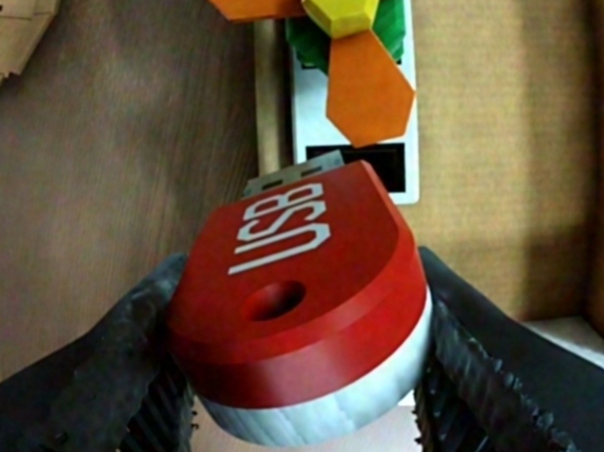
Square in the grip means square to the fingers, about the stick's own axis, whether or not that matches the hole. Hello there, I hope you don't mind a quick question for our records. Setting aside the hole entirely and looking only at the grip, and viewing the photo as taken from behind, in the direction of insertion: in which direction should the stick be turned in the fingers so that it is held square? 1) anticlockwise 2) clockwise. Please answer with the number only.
2

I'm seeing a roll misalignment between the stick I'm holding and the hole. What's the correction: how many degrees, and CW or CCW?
16° CW

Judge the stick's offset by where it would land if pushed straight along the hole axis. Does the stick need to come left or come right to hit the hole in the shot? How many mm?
Right, 19.4 mm

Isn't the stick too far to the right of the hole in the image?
No

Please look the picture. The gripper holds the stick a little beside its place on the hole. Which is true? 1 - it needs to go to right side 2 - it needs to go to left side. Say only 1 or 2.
1

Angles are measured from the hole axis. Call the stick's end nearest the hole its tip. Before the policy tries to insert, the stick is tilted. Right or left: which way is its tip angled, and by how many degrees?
Left, 8 degrees

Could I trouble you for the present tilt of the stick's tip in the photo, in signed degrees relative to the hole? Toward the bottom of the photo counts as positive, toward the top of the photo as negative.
-7°

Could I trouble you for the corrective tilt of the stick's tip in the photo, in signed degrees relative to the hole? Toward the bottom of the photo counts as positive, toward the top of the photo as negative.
+7°

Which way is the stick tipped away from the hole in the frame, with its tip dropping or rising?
rising
